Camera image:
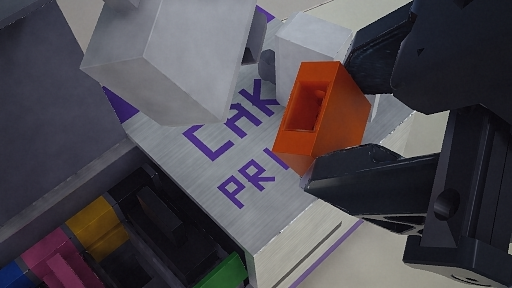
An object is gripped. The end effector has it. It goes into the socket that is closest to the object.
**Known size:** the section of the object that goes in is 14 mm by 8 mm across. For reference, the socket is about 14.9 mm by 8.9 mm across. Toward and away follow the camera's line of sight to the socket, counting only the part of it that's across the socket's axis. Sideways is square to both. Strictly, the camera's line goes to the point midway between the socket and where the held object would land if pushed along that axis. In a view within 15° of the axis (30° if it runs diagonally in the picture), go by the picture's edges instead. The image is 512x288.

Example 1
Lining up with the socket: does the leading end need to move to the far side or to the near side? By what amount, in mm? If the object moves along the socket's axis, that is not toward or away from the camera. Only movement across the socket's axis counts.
near side, 2.3 mm

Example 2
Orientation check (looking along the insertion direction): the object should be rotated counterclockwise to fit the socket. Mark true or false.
False

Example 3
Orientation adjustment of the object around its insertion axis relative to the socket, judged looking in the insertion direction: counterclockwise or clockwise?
clockwise

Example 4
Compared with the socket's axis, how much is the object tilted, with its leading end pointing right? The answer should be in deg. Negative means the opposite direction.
-0.5

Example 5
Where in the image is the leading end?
(255, 47)

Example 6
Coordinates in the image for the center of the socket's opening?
(306, 105)

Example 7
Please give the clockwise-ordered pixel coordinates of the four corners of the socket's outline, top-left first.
(299, 82), (328, 82), (313, 130), (284, 128)

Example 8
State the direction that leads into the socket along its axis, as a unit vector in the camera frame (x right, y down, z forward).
[0.52, 0.42, 0.74]

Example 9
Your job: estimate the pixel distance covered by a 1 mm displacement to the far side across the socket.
2.5

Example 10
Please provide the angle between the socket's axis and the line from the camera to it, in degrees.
41.1°

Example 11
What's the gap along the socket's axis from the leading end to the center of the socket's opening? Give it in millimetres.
28.9 mm

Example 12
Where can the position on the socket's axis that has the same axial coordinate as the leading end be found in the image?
(256, 54)

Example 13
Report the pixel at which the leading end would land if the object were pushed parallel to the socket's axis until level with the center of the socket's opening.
(304, 99)

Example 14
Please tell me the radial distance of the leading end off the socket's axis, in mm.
2.6 mm
